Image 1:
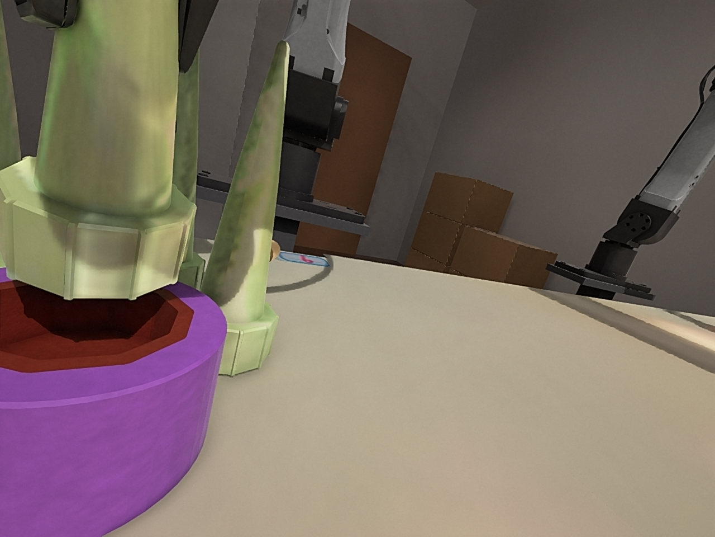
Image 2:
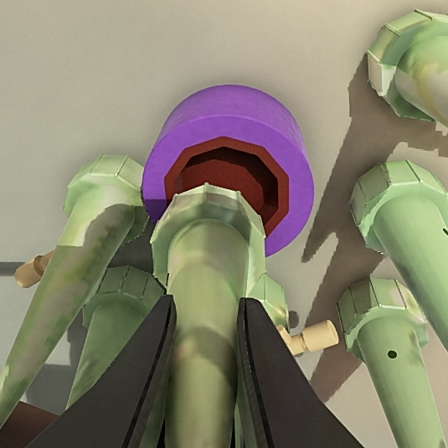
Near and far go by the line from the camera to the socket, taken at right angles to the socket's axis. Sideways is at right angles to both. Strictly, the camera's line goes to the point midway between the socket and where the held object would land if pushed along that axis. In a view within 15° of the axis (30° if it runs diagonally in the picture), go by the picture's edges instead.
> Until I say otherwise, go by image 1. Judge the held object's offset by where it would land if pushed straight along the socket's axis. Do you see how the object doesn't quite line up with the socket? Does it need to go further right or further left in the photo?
It needs to go further left.
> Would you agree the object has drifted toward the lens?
No
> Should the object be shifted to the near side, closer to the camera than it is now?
Yes
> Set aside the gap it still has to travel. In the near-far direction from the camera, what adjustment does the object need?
Move it nearer the camera.
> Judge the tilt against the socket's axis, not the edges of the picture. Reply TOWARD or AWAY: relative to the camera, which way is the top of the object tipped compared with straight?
TOWARD
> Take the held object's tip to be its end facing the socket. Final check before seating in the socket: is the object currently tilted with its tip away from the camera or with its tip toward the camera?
It is tilted with its tip 14° away from the camera.
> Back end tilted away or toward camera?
toward
